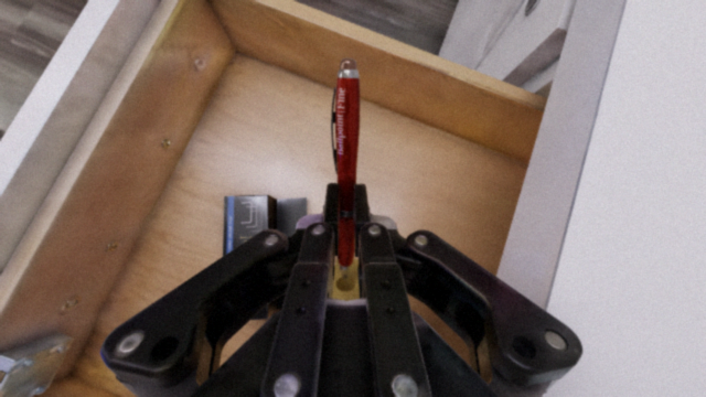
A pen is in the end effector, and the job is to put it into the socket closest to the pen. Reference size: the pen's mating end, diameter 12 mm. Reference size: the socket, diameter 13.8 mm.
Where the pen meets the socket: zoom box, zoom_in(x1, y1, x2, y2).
zoom_in(280, 210, 400, 330)
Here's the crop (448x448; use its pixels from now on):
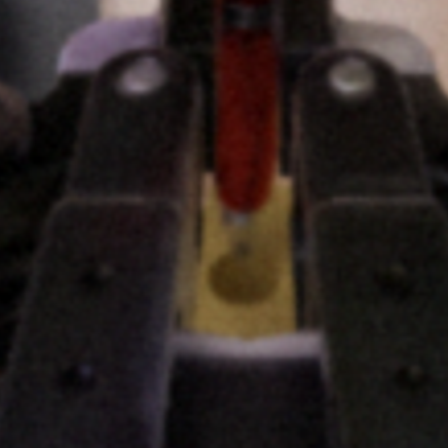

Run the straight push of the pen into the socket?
No. Move the pen 3.4 mm towards the camera. Then slide it straight in.
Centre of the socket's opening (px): (244, 276)
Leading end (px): (243, 258)
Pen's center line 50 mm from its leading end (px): (246, 25)
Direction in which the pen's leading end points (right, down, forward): [-0.02, 0.90, 0.43]
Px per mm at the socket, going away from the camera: 4.1
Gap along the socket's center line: 1.2 mm
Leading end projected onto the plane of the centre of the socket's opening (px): (243, 263)
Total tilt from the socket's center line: 1 degree
